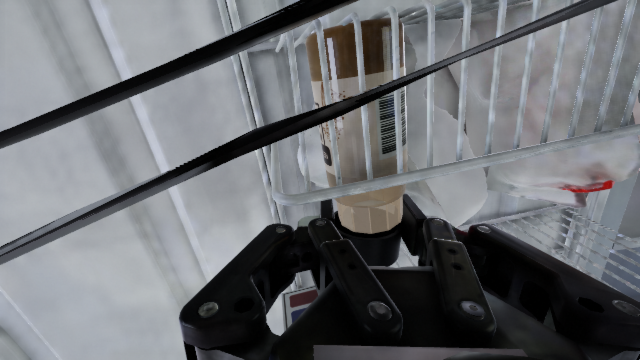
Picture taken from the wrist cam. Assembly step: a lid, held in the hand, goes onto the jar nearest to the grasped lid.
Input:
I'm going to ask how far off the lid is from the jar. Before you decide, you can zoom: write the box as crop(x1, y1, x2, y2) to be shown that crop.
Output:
crop(290, 150, 440, 300)
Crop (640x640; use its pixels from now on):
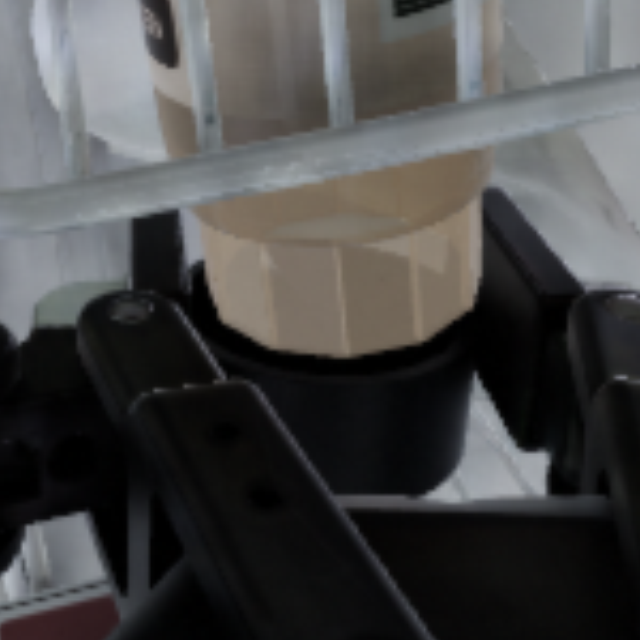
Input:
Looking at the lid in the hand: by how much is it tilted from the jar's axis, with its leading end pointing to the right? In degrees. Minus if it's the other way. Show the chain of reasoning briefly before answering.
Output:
Leading end at (320, 302)
20 mm back along its center line: (313, 422)
If it were straight, that would be at (330, 413)
The difference has a component of 17.5 px to the left
At about 6.73 px/mm, that's 17.5 / 6.73 = 2.6 mm
Its back end leans asin(2.6 / 20) = 7° that way, so its leading end points to the right
Answer: 7
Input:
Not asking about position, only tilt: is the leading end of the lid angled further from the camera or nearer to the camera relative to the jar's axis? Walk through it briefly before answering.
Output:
Leading end at (320, 302)
20 mm back along its center line: (313, 422)
If it were straight, that would be at (330, 413)
The difference has a component of 9.7 px nearer to the camera
At about 4.38 px/mm, that's 9.7 / 4.38 = 2.2 mm
Its back end leans asin(2.2 / 20) = 6° that way, so its leading end points further from the camera
Answer: further
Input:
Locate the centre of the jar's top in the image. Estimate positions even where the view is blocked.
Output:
(341, 277)
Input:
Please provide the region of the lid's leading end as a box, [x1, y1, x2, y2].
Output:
[167, 238, 479, 385]
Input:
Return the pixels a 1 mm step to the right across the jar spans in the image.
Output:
7.2
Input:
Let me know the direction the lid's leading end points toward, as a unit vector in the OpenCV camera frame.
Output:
[0.00, -0.94, -0.33]
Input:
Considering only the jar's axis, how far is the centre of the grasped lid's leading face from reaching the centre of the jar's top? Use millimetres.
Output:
4.1 mm
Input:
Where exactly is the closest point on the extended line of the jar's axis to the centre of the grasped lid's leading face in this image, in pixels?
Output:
(343, 302)
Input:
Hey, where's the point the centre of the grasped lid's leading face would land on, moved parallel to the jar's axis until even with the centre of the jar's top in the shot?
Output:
(317, 278)
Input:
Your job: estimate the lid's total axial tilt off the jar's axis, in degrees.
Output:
10 deg
